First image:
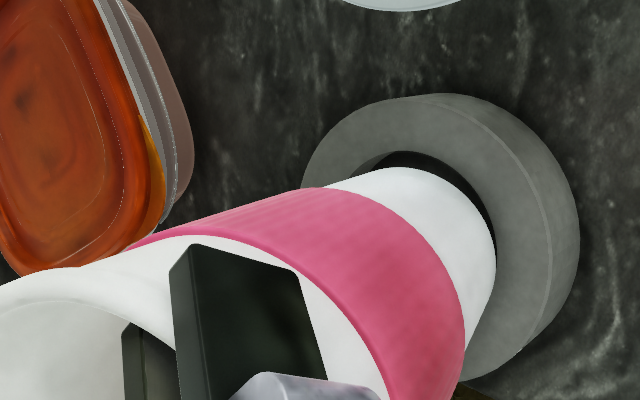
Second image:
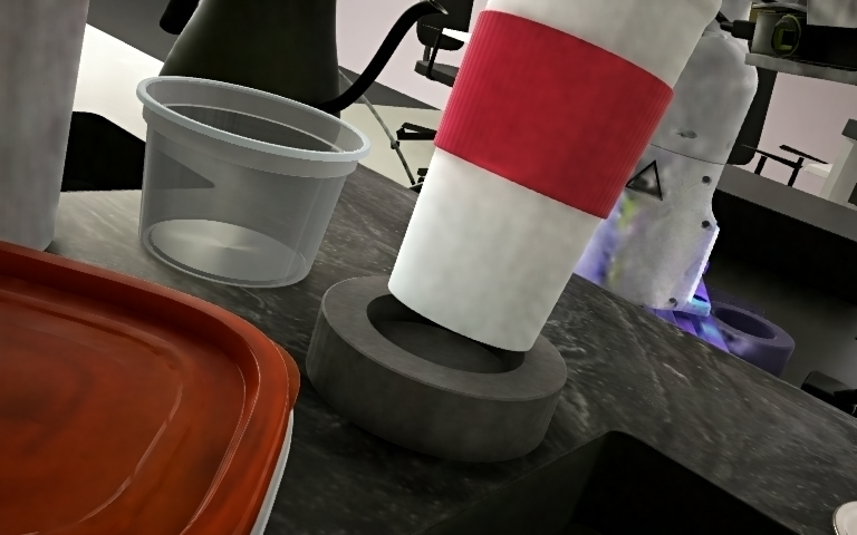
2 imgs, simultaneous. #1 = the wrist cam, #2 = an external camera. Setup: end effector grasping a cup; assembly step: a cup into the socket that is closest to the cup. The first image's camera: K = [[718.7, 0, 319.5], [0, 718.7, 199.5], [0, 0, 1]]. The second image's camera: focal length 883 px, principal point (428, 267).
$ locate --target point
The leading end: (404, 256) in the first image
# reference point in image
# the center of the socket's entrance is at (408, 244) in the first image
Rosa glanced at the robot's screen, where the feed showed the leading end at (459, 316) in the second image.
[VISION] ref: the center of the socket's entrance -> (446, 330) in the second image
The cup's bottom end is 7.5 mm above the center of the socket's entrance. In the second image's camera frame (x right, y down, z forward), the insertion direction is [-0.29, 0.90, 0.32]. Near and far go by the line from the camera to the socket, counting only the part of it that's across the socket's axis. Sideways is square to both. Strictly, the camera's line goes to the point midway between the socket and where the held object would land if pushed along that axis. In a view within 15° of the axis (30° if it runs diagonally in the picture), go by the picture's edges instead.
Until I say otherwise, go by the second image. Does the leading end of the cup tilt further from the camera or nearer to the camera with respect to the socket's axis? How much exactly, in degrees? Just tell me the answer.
Nearer, 10.1 deg
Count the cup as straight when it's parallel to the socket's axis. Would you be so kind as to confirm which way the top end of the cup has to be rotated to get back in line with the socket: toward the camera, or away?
Toward
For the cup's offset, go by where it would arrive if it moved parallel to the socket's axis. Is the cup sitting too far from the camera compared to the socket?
Yes
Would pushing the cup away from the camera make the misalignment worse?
Yes
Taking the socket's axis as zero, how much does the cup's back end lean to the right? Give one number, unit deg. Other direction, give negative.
+5.2
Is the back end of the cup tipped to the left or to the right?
right
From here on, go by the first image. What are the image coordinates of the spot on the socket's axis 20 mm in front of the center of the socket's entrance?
(379, 257)
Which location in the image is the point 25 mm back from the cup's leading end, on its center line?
(380, 277)
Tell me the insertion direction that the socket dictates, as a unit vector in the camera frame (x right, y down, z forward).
[0.61, -0.18, 0.77]
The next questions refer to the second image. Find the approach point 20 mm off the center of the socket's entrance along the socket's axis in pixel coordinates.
(460, 289)
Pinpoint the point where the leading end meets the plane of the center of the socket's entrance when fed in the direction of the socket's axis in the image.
(454, 331)
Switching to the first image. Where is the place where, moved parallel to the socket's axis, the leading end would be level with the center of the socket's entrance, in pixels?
(415, 251)
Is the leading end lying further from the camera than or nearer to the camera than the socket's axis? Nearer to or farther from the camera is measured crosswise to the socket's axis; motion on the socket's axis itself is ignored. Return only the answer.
Nearer
